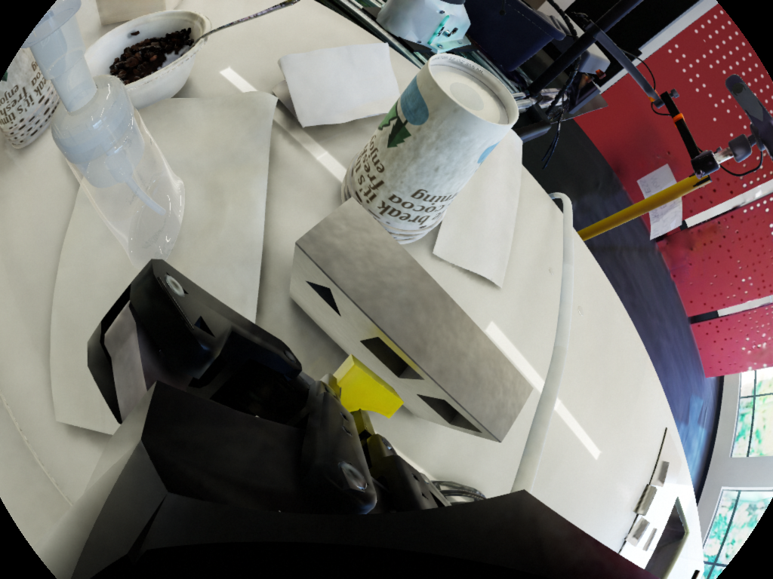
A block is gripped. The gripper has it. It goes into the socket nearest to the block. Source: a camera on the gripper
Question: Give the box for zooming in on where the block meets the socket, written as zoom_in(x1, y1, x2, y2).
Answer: zoom_in(330, 310, 450, 430)
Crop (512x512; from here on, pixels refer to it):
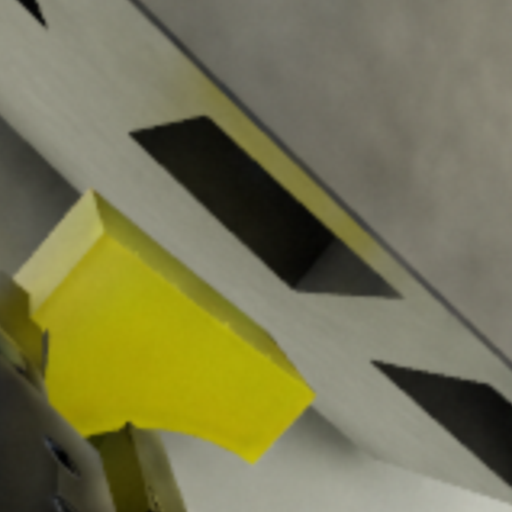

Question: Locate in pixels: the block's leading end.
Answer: (197, 281)

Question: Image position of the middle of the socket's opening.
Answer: (256, 211)

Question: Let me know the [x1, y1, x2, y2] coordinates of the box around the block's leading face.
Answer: [94, 180, 320, 398]

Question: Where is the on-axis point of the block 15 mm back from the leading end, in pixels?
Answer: (113, 376)

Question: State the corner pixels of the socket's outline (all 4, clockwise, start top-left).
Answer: (127, 132), (207, 108), (408, 301), (293, 291)

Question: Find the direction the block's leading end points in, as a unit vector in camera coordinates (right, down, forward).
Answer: [0.65, -0.75, 0.14]

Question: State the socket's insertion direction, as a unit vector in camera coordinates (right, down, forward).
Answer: [0.63, -0.66, 0.40]

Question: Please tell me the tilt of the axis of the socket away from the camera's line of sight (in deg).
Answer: 76

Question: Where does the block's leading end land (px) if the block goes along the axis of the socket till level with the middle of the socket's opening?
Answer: (254, 215)

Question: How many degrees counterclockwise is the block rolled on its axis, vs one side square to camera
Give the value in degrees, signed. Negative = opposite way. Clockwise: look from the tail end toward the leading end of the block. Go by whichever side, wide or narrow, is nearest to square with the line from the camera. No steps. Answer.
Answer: -13

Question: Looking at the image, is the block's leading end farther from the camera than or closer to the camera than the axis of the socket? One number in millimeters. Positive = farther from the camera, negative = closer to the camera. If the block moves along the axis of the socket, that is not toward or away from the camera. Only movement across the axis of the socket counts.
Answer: 2.0

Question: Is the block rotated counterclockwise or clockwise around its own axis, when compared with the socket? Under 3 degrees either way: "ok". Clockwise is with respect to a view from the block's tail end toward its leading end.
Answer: ok

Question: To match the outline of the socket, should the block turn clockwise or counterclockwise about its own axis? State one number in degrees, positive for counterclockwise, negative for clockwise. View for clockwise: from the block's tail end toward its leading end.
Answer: -1

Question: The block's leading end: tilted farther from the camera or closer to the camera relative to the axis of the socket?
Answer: Closer

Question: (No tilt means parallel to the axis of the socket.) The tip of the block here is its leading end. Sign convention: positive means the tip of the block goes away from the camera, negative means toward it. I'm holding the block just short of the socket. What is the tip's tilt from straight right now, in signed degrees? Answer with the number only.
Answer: -16

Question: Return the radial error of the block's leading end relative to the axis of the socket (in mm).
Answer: 2.0
